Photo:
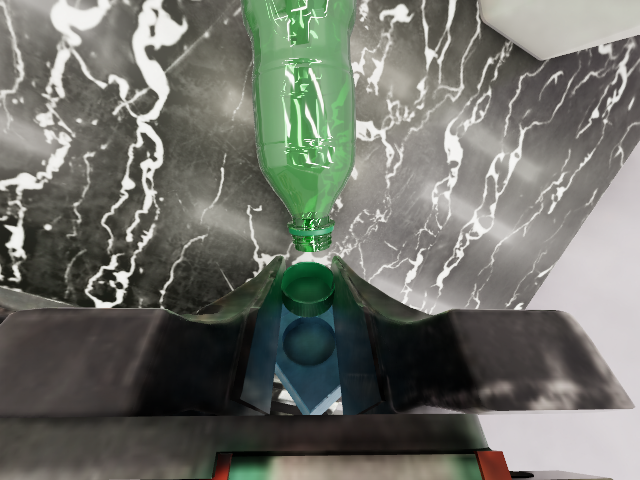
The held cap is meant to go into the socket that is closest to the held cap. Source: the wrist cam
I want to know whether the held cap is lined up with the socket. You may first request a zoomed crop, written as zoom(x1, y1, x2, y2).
zoom(210, 230, 380, 400)
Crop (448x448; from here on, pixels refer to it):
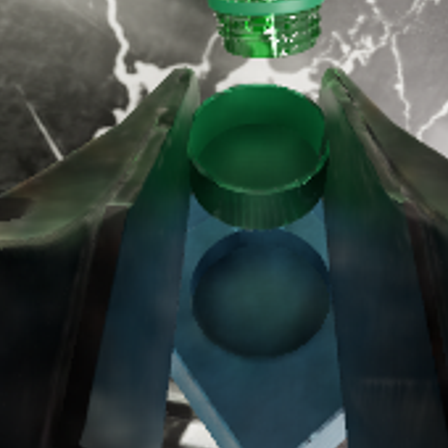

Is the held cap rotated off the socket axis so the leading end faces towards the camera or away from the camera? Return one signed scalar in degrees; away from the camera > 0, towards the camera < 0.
1.8

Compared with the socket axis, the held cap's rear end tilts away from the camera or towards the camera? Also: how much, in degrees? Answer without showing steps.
1.8 deg towards

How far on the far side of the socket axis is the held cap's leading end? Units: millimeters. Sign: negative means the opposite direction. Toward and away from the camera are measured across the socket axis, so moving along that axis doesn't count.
5.2

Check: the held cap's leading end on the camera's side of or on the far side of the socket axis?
Far side

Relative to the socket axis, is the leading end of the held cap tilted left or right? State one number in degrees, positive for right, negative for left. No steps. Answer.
-0.6
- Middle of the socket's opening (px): (261, 287)
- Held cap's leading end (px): (258, 174)
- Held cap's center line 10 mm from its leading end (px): (259, 143)
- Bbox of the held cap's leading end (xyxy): [189, 122, 327, 234]
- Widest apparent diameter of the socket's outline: 143 px
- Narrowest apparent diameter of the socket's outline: 131 px
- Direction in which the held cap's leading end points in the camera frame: [-0.04, 0.78, 0.63]
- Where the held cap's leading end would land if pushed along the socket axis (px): (259, 268)
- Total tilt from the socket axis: 1.9 deg
